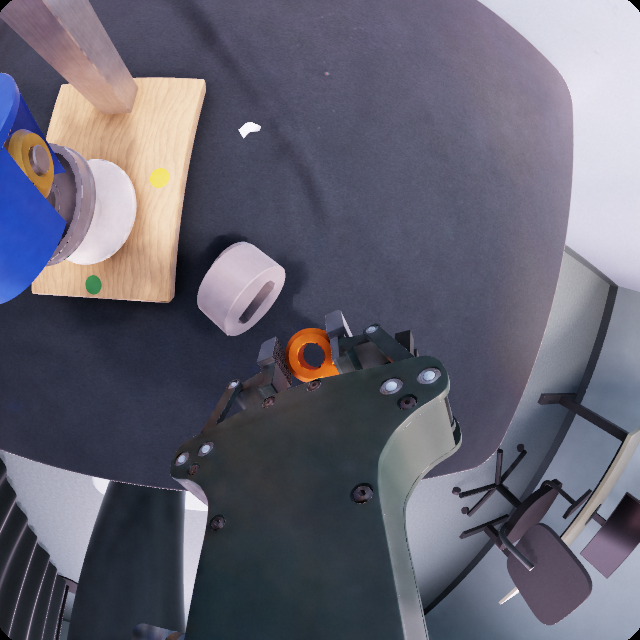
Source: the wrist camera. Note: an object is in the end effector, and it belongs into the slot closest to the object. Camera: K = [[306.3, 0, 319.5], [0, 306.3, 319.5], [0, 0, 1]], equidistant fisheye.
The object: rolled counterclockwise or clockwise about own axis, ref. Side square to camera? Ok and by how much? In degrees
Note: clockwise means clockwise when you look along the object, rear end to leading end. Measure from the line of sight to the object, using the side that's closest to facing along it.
Counterclockwise, 11°
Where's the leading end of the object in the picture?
(292, 338)
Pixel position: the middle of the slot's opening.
(256, 302)
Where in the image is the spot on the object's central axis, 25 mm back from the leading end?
(333, 370)
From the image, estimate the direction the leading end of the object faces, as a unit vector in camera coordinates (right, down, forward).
[-0.78, -0.60, 0.16]
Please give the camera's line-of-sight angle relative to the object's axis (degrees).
79°
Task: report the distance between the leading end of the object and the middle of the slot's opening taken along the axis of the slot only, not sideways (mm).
26.5 mm
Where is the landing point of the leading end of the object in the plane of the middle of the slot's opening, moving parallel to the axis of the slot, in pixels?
(253, 305)
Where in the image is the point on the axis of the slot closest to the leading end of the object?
(295, 335)
